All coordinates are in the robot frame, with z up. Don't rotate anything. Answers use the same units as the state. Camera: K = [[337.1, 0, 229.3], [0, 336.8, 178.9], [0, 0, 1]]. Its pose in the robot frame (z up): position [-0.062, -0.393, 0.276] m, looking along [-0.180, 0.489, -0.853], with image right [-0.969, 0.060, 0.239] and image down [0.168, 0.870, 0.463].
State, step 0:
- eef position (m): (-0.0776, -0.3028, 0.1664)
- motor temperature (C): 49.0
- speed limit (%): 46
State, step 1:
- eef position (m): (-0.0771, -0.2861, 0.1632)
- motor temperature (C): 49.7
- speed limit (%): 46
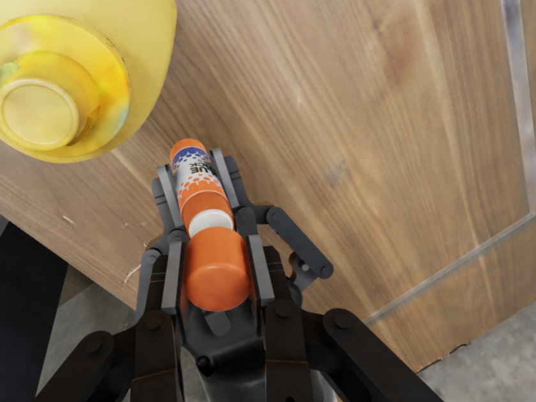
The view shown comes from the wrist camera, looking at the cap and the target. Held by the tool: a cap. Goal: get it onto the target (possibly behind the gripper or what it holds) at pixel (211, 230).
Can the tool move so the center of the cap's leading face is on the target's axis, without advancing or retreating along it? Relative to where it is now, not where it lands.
(-0.0007, 0.0004, 0.0000)
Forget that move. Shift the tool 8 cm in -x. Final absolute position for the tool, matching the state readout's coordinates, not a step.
(-0.1571, -0.2861, 0.1632)
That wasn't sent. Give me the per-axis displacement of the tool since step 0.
(0.0005, 0.0167, -0.0032)
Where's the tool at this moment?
(-0.0771, -0.2861, 0.1632)
